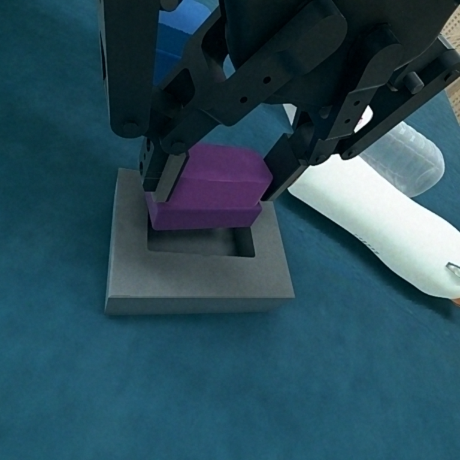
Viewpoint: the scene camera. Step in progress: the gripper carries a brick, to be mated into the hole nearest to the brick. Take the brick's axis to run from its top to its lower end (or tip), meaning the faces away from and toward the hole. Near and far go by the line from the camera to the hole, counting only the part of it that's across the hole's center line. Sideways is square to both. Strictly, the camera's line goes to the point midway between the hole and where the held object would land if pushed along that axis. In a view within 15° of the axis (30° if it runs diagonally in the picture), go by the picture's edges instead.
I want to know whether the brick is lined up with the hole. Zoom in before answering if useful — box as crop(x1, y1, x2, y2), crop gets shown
crop(120, 90, 340, 310)
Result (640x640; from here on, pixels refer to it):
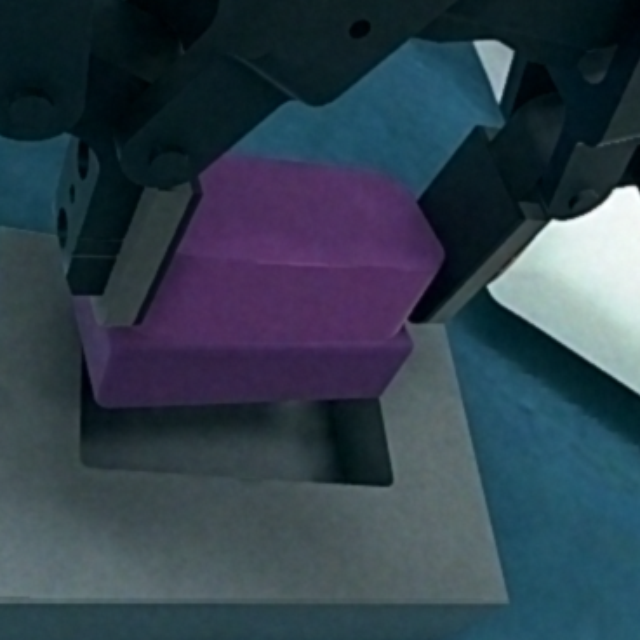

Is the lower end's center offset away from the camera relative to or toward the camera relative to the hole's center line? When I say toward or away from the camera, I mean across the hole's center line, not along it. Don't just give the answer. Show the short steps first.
Lower end at (233, 343), hole at (243, 403)
Gap along the axis ≈ 3.4 mm
Pushed straight in, it lands at (228, 352)
Its miss has a component of 36.1 px away from the camera
Scale that way ≈ 3.66 px/mm
Offset = 36.1 / 3.66 = 9.9 mm
=> Away

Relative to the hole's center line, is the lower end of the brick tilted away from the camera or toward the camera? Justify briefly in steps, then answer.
If it were straight, the brick would be seen about 39° from end-on
It's seen about 46° from end-on
Its top leans 46 - 39 = 7° away from the camera, so its lower end points toward the camera
=> Toward

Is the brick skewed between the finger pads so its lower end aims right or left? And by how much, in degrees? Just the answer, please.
0°

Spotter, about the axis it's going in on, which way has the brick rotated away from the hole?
Counterclockwise

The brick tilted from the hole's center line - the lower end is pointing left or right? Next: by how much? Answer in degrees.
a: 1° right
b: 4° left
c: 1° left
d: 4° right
d

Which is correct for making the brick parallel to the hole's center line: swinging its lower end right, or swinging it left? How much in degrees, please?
Left, 4°
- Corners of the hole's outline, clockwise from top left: (81, 314), (371, 354), (395, 487), (79, 467)
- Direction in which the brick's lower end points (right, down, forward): [-0.37, 0.60, 0.71]
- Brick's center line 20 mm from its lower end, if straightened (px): (265, 289)
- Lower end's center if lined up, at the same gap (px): (248, 395)
